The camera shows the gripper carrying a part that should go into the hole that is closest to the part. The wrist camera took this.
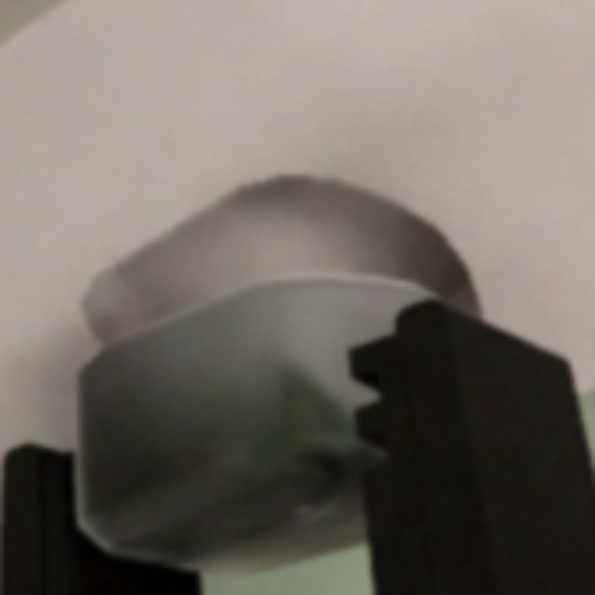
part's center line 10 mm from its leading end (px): (296, 463)

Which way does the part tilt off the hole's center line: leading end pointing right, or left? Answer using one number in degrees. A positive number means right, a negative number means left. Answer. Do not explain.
-11.2

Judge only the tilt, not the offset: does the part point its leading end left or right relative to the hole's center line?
left
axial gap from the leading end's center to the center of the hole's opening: 6.4 mm
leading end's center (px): (284, 331)

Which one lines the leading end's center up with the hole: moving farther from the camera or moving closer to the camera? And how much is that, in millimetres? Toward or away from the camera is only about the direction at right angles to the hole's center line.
3.6 mm farther

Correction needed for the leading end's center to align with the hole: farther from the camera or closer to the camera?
farther
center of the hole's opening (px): (288, 314)
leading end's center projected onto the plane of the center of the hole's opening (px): (290, 278)
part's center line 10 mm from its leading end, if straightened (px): (273, 424)

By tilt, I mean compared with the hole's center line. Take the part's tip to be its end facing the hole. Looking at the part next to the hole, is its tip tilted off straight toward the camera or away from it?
Its tip is tilted off toward the camera.
